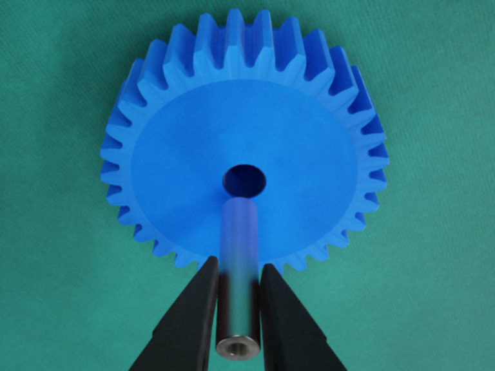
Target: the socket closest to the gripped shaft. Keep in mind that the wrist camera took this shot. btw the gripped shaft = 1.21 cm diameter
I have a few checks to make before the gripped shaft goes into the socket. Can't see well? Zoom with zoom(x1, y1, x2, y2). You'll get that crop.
zoom(150, 150, 350, 350)
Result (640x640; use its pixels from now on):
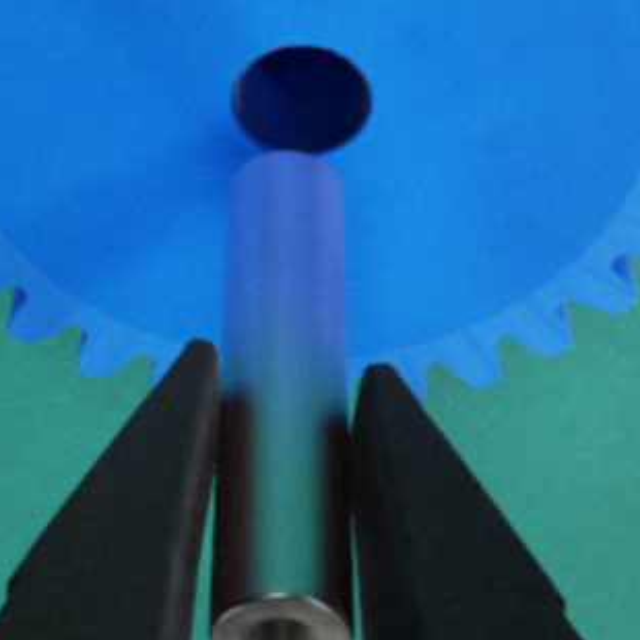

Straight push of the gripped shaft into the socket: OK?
Not yet. Tilt the gripped shaft's tail end 4 deg nearer to the camera, pivoting on its leading end. Move the gripped shaft 1.7 mm to the right and 6.4 mm nearer to the camera. Then slide it straight in.
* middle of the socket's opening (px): x=301, y=102
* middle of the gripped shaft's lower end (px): x=285, y=190
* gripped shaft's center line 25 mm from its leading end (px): x=283, y=374
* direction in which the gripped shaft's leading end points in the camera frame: [-0.01, -0.66, 0.75]

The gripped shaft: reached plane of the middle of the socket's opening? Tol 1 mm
no
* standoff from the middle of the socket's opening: 6.8 mm
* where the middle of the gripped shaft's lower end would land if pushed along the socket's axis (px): x=285, y=149
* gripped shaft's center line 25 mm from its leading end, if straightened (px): x=283, y=360
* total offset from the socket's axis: 6.6 mm
